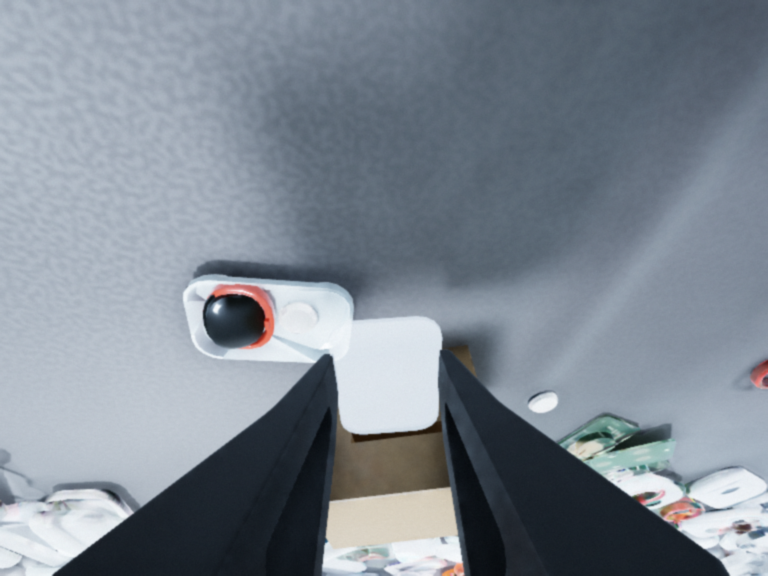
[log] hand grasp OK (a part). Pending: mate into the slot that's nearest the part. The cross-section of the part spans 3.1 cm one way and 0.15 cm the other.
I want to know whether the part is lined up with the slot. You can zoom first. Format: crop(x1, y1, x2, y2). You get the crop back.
crop(300, 290, 500, 490)
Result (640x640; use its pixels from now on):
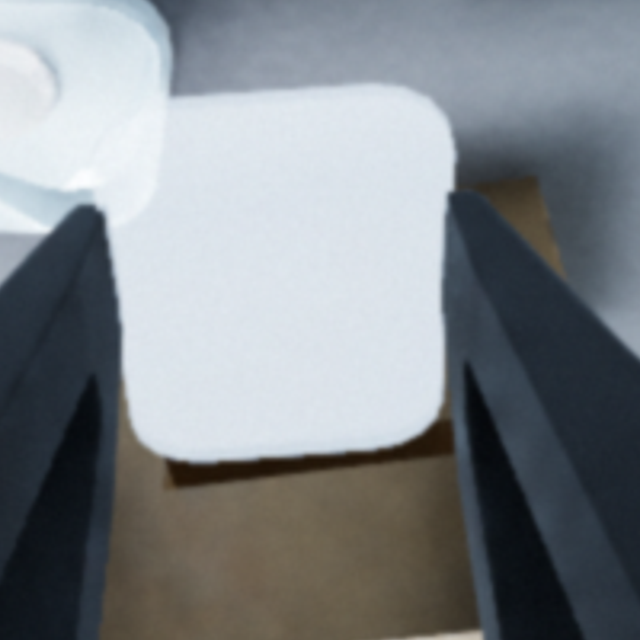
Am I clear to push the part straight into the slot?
No. Swing the part's rear end 6 deg to the left and 5 deg nearer to the camera, pivoting on its leading end. Shift the part 3 mm to the right. Then slide it straight in.
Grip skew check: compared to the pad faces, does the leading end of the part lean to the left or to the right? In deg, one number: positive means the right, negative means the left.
0
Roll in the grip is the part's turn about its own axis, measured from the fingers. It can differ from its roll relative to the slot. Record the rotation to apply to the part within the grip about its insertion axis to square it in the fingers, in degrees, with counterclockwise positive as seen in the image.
-3°
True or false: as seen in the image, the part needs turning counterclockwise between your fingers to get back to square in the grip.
False
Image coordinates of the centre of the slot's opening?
(322, 452)
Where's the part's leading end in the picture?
(289, 449)
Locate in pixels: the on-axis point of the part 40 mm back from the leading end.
(273, 160)
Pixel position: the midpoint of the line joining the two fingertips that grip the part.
(278, 249)
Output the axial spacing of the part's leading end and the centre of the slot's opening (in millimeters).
2 mm
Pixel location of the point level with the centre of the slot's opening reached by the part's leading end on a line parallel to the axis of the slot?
(291, 457)
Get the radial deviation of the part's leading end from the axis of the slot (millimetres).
3 mm
